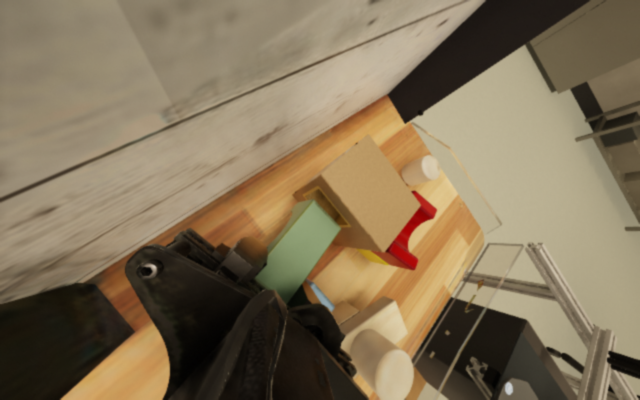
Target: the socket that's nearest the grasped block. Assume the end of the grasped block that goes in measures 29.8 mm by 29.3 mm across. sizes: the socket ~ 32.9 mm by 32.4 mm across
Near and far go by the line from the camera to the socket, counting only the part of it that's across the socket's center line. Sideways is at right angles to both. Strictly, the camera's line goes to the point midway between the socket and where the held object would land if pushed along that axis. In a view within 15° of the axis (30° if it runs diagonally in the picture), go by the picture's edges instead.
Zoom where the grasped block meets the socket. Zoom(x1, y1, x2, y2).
zoom(180, 140, 360, 320)
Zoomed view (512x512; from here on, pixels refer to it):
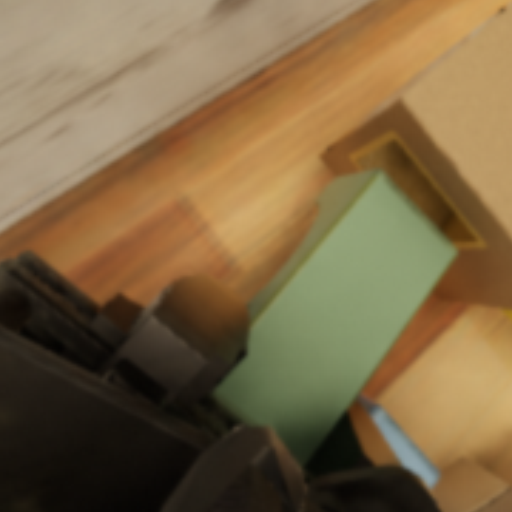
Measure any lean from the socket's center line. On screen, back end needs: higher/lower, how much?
Higher, 7.3°
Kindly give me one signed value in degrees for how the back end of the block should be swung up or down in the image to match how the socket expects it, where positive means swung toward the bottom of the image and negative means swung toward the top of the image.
-7.3°
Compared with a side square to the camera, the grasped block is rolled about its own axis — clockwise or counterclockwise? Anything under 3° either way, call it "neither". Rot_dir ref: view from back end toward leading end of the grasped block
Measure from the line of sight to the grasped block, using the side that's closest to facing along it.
Clockwise
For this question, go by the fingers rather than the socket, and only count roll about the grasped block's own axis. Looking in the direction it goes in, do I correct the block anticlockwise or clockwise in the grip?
anticlockwise
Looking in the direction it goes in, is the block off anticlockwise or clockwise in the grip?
clockwise
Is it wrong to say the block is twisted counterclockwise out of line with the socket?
Yes
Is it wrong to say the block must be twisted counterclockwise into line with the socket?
No
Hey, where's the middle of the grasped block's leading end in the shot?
(395, 210)
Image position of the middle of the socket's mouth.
(411, 197)
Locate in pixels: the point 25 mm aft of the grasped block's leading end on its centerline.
(335, 286)
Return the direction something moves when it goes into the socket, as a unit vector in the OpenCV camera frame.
[0.68, -0.63, 0.38]
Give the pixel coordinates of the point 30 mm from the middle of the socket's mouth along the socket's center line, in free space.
(330, 274)
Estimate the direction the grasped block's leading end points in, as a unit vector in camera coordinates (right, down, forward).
[0.59, -0.71, 0.38]
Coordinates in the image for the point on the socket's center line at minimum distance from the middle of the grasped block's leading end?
(394, 213)
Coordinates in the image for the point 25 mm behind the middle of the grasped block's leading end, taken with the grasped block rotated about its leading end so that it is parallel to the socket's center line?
(325, 277)
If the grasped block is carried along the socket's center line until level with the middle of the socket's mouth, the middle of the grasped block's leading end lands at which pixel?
(413, 193)
